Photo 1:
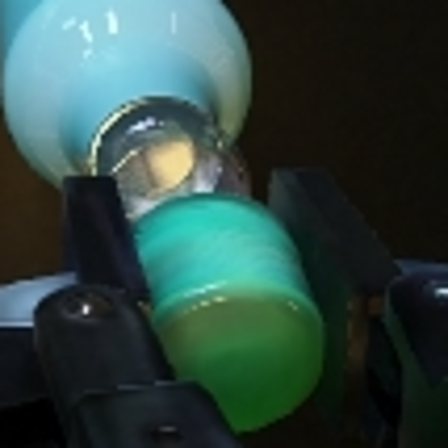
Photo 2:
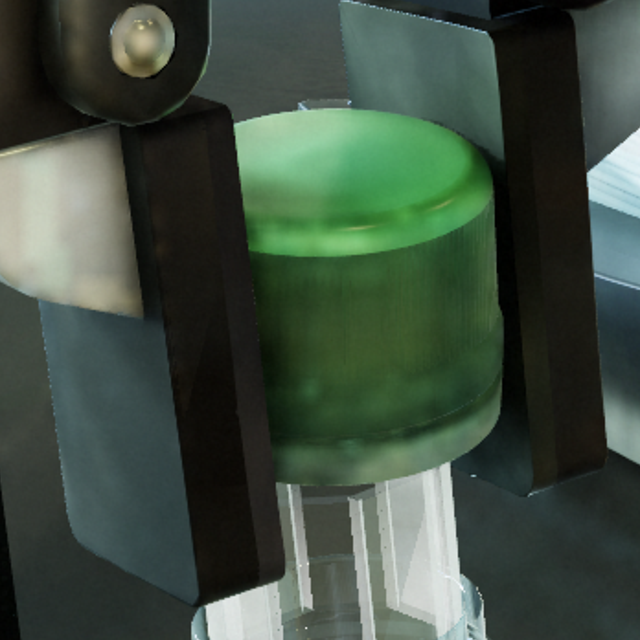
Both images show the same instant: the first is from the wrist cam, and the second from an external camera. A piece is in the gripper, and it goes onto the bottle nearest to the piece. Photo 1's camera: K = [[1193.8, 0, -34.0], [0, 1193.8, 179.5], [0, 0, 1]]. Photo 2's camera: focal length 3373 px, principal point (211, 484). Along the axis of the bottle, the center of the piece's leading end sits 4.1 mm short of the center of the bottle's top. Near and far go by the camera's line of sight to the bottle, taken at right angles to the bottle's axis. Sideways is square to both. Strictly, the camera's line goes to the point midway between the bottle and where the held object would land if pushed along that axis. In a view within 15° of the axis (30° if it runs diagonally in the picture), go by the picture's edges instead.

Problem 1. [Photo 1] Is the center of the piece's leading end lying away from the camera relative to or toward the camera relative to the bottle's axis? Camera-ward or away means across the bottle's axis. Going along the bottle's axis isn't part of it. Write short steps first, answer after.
Photo 1: leading end at (200, 269), bottle at (189, 245)
Photo 2: leading end at (334, 410), bottle at (319, 457)
Let g be the gap along the axis, d the offset away from photo 1's camera, and s the offset to the right in photo 1
s ≈ 0.1 mm
In photo 1 it looks 3.6 mm out along the axis: 0.48 g + 0.88 d = 3.6
In photo 2 it looks 3.5 mm out along the axis: 0.93 g - 0.23 d + 0.28 s = 3.5
Solving: g = 4.2 mm, d = 1.8 mm
=> away

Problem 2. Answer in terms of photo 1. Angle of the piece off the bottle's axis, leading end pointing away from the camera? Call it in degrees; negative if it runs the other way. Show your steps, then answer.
If it were straight, the piece would be seen about 30° from end-on
It's seen about 37° from end-on
Its back end leans 37 - 30 = 7° away from the camera, so its leading end points toward the camera
=> -7

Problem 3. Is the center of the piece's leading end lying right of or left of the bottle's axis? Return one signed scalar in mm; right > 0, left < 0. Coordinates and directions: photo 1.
0.1

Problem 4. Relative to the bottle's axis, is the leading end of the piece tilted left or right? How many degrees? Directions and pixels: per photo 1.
right, 3 degrees
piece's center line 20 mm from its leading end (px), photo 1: (230, 363)
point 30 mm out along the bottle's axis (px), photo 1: (235, 359)
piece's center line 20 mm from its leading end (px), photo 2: (327, 170)
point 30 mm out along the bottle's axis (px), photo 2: (279, 85)
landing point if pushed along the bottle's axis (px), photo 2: (339, 459)
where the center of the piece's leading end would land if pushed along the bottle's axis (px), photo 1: (194, 256)
